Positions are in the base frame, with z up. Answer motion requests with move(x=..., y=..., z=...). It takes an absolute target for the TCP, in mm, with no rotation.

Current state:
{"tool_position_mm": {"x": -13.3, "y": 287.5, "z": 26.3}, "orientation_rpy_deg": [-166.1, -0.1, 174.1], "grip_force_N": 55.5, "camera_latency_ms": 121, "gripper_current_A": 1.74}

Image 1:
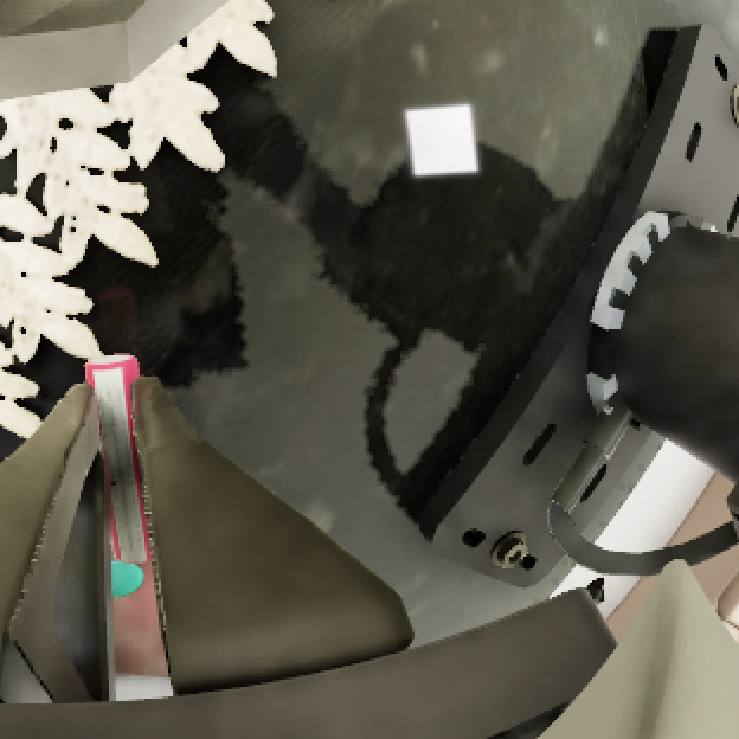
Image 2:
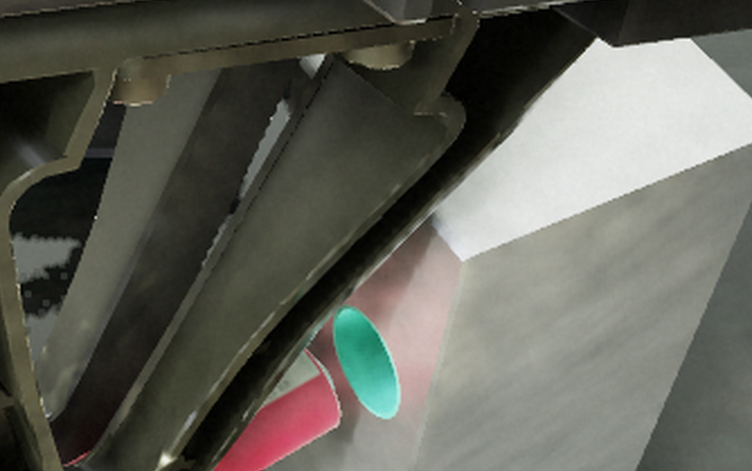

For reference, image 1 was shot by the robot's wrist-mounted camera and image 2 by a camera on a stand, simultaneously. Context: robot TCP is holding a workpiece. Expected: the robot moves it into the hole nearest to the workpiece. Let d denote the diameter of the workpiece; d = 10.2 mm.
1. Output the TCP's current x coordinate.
-13.3
